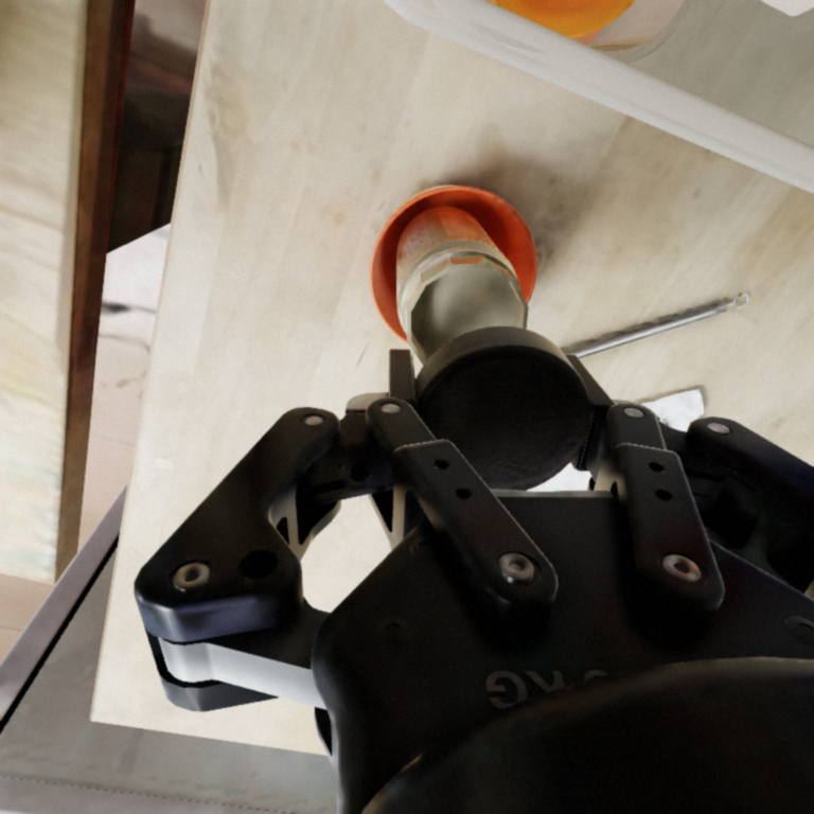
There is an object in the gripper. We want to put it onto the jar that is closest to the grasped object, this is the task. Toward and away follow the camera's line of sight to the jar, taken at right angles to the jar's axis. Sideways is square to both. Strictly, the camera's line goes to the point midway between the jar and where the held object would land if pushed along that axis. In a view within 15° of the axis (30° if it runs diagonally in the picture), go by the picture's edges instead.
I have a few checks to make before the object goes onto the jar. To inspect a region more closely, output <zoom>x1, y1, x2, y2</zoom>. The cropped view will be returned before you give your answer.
<zoom>330, 190, 640, 500</zoom>
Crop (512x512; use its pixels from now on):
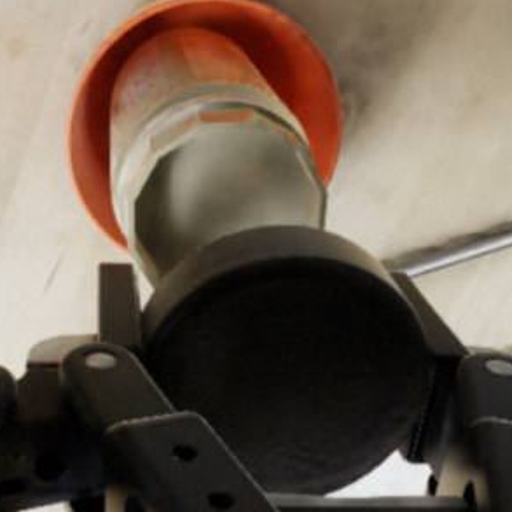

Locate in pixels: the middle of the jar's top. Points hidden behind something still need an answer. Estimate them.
(227, 221)

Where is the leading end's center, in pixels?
(268, 350)

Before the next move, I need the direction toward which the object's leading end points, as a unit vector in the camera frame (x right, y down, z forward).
[-0.03, -0.50, 0.86]

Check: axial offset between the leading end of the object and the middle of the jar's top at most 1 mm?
No

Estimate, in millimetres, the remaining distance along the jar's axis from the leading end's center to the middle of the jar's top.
36 mm

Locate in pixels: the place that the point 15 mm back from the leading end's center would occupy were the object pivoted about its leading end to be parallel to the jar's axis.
(285, 395)

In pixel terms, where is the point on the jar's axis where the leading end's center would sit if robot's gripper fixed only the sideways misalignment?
(257, 295)

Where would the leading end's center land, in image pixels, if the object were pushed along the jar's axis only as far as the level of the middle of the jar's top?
(236, 269)

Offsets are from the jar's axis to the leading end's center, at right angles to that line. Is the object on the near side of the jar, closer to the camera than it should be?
No

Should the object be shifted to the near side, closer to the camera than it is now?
Yes
